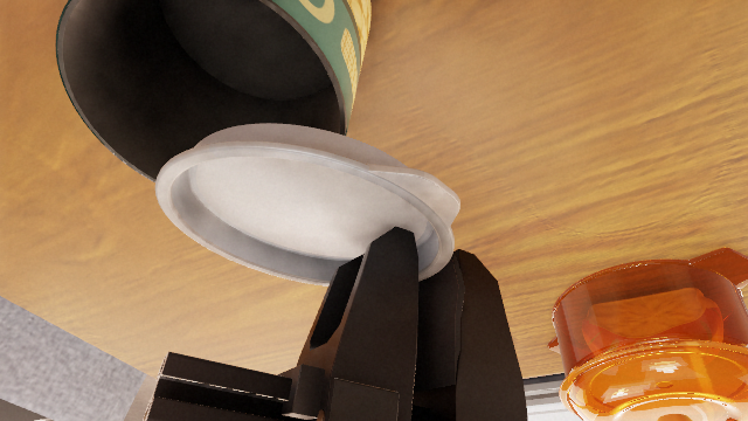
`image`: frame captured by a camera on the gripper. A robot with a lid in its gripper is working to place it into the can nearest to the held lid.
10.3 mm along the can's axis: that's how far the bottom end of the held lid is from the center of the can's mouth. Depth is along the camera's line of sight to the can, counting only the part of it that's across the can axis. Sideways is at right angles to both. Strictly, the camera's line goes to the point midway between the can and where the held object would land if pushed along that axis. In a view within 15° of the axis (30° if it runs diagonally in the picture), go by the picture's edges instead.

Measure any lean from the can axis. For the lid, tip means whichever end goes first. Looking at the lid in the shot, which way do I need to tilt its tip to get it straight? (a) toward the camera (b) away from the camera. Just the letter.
b

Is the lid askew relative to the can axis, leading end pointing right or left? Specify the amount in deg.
left, 3 degrees

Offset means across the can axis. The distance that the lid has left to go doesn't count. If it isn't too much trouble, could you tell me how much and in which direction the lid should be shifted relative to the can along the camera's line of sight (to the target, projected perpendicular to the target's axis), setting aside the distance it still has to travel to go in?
5.2 mm toward the camera

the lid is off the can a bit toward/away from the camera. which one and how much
away, 5.2 mm
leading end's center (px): (313, 203)
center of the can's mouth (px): (206, 110)
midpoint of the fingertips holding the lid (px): (416, 253)
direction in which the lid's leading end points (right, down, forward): [0.15, -0.87, 0.47]
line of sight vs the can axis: 43 degrees
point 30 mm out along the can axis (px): (153, 205)
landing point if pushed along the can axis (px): (321, 173)
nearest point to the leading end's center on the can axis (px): (190, 138)
